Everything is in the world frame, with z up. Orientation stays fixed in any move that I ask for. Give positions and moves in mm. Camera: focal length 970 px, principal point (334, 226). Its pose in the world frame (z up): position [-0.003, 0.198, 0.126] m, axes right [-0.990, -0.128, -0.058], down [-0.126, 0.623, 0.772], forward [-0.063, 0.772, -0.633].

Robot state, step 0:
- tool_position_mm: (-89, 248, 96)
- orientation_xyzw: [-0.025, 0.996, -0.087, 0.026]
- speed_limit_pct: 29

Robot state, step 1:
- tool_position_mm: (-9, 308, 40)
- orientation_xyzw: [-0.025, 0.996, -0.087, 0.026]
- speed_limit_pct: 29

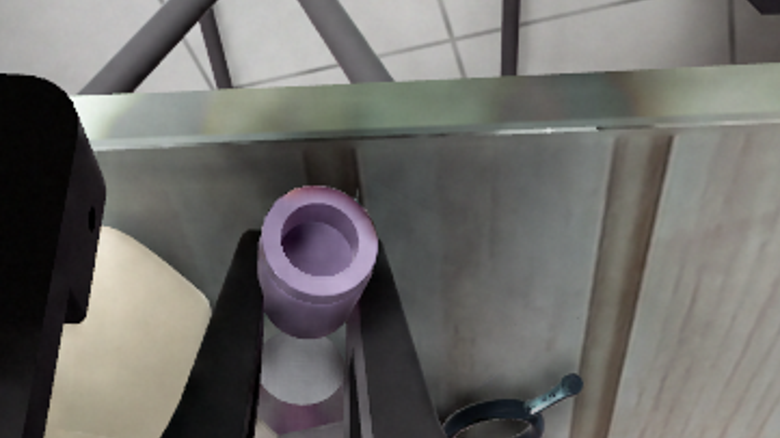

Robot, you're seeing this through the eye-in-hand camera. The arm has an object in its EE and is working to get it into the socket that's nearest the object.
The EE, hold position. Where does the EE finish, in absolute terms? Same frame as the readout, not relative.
(-9, 308, 40)
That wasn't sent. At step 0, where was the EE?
(-89, 248, 96)
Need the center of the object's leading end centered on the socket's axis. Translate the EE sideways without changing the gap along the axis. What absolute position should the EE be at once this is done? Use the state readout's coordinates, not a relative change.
(-9, 308, 42)
